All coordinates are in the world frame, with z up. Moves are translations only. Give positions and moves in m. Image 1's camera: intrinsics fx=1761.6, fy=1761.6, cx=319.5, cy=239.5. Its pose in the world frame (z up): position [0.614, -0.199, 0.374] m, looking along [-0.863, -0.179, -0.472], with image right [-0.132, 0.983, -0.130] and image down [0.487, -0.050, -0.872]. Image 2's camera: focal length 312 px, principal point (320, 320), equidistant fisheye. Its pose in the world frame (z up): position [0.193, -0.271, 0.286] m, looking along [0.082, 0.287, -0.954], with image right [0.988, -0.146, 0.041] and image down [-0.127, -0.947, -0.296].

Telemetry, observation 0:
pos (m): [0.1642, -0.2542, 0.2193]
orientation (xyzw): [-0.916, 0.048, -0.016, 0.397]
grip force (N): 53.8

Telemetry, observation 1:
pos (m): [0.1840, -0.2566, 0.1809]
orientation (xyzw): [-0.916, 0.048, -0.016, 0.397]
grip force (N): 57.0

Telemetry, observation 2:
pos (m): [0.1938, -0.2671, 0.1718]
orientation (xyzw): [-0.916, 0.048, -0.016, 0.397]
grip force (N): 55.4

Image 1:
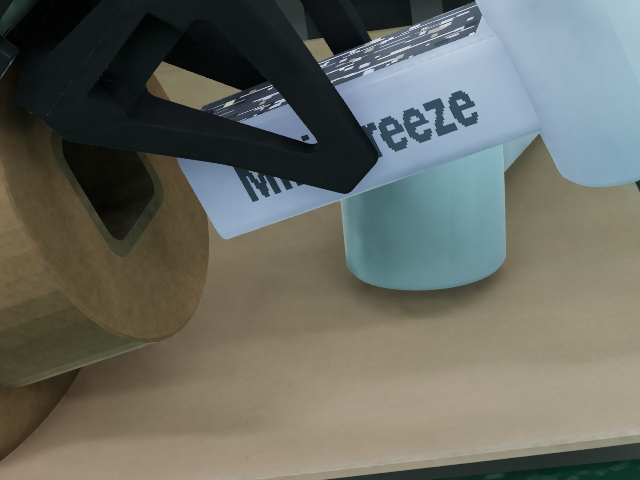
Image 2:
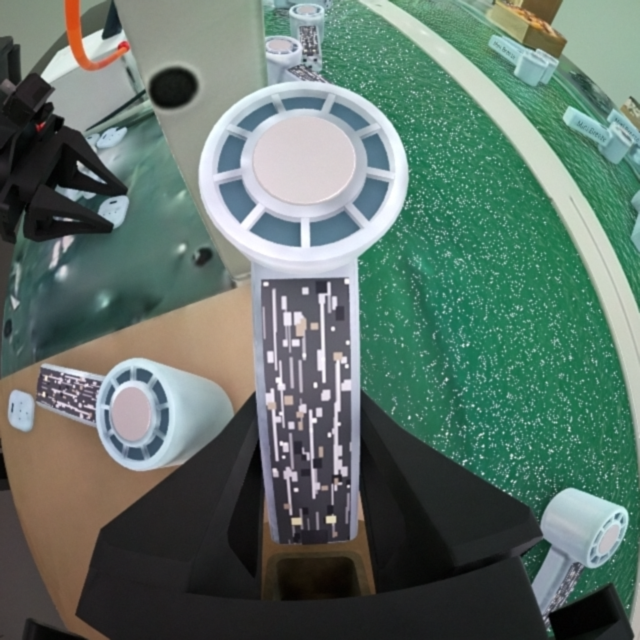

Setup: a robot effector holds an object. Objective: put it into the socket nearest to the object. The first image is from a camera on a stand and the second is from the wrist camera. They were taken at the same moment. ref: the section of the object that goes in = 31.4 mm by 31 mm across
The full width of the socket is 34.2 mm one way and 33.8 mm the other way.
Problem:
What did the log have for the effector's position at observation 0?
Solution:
[0.1642, -0.2542, 0.2193]
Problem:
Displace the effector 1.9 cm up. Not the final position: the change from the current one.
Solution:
[0.0000, 0.0000, 0.0190]
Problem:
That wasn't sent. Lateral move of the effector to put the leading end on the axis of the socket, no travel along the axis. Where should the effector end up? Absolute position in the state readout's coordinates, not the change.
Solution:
[0.1937, -0.2713, 0.1832]
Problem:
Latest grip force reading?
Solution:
55.4 N
